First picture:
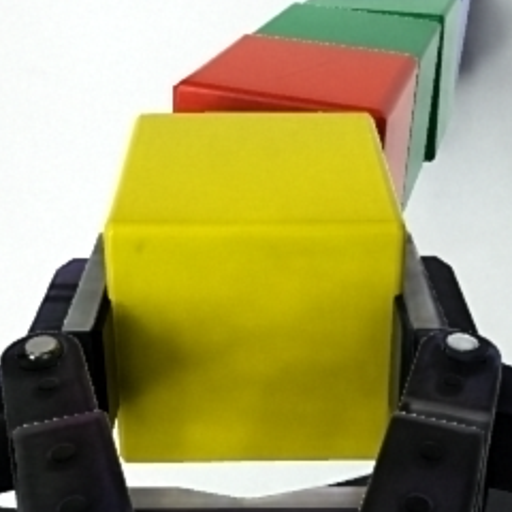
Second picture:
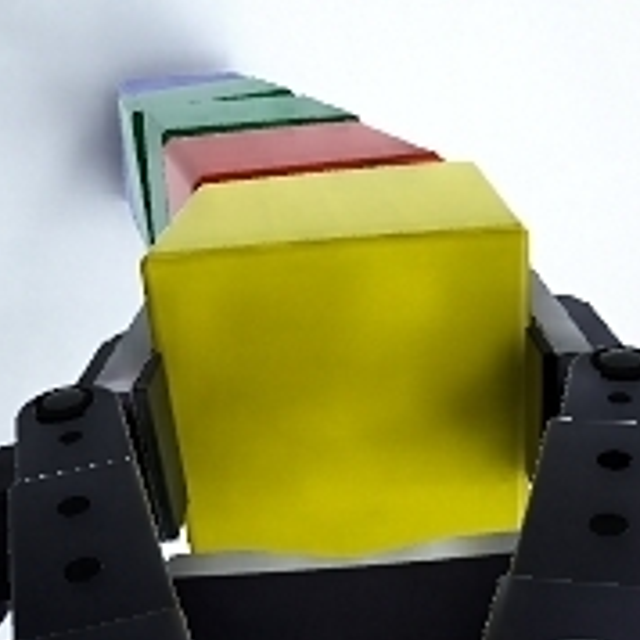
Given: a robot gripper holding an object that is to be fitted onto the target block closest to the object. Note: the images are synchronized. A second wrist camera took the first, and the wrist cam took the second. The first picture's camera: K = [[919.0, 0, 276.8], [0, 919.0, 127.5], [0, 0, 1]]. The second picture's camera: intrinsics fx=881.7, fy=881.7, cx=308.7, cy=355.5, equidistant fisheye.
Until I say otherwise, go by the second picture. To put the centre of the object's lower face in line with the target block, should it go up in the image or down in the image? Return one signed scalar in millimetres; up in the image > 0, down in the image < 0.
-0.2
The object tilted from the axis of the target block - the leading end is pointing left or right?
Right
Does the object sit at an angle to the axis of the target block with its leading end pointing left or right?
Right
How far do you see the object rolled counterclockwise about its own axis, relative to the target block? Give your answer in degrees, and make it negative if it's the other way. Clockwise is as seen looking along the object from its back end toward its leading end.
+3
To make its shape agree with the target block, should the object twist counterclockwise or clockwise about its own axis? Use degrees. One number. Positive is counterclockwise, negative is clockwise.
-3
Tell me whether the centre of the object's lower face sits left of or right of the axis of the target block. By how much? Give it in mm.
0.6 mm right
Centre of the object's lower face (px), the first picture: (254, 216)
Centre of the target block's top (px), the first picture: (269, 200)
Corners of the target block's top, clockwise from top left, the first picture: (170, 83), (387, 115), (366, 314), (166, 274)
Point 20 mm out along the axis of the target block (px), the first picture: (241, 236)
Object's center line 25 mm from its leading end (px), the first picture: (253, 275)
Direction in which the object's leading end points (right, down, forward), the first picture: [-0.01, -0.37, 0.93]
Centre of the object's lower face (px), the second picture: (347, 302)
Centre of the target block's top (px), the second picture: (330, 288)
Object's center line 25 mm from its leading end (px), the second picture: (350, 354)
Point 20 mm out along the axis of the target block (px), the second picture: (364, 324)
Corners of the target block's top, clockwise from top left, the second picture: (191, 178), (448, 153), (446, 382), (214, 421)
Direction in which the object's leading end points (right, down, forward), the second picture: [0.03, -0.38, 0.92]
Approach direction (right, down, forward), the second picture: [-0.27, -0.38, 0.88]
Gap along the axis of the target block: 9.1 mm
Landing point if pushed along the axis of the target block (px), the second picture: (333, 287)
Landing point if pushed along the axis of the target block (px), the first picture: (266, 200)
